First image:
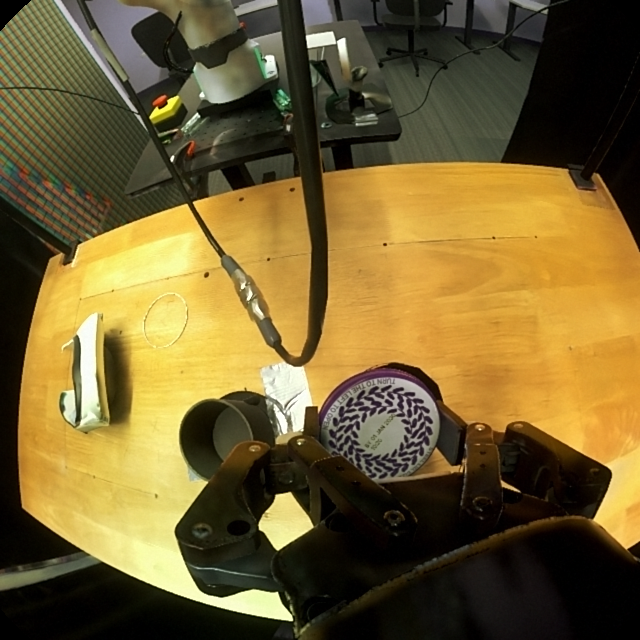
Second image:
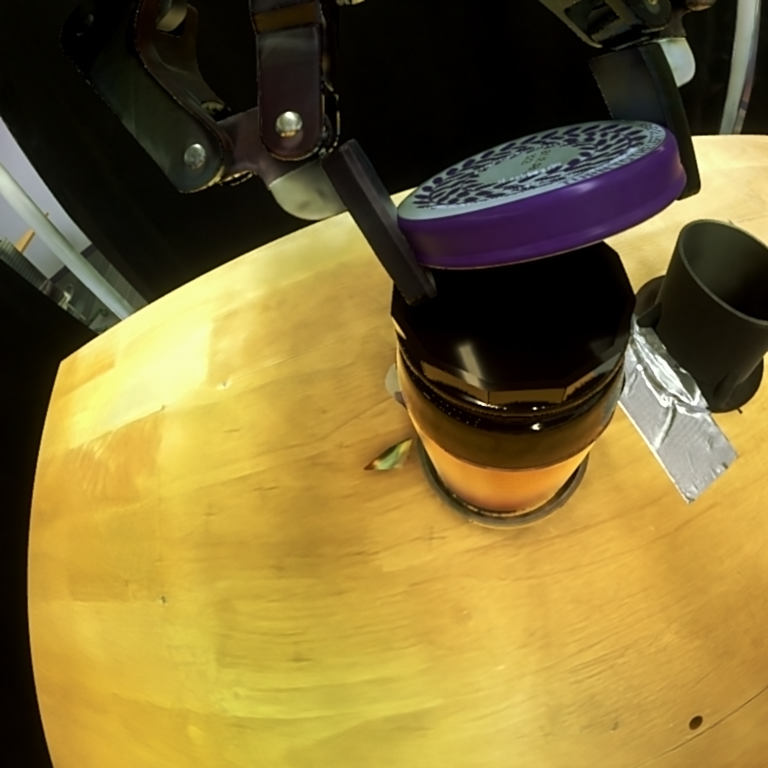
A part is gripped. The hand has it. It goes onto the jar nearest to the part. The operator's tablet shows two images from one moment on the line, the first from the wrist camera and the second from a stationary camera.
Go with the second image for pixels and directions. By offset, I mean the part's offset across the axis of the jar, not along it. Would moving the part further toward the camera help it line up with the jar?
Yes
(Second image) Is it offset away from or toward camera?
Away
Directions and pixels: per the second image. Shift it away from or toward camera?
Toward
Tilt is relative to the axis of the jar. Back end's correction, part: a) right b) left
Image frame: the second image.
a
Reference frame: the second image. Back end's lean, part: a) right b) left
b
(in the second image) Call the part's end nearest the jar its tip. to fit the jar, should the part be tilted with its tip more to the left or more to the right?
left
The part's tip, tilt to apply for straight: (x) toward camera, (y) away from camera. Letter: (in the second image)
y
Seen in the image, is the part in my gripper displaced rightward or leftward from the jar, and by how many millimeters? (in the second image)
Rightward, 6.0 mm
